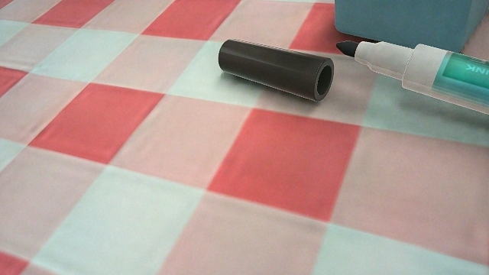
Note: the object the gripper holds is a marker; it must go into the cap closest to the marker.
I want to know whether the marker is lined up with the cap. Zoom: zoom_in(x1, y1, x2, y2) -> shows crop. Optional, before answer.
zoom_in(280, 0, 430, 150)
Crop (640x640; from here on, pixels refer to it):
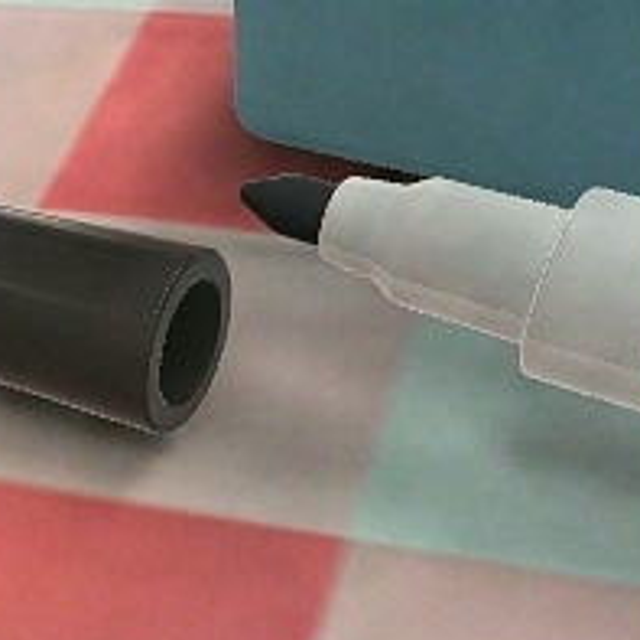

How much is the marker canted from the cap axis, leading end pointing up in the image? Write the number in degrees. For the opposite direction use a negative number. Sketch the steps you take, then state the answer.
Leading end at [241, 190]
30 mm back along its center line: [604, 294]
If it were straight, that would be at [608, 270]
The difference has a component of 23.8 px down in the image
At about 13.76 px/mm, that's 23.8 / 13.76 = 1.7 mm
Its back end leans asin(1.7 / 30) = 3° that way, so its leading end points up in the image
So: 3

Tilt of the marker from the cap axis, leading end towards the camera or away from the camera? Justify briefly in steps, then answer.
If it were straight, the marker would be seen about 68° from end-on
It's seen about 72° from end-on
Its back end leans 72 - 68 = 4° away from the camera, so its leading end points towards the camera
So: towards

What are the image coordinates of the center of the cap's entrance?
[190, 343]

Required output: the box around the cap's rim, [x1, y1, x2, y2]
[160, 279, 219, 406]

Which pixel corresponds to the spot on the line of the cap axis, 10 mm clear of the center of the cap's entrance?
[300, 372]

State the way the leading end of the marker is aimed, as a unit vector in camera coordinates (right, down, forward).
[-0.83, -0.36, 0.43]

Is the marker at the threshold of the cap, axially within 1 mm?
yes

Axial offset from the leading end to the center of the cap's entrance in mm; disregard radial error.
0.6 mm

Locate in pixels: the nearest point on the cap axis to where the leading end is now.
[196, 345]
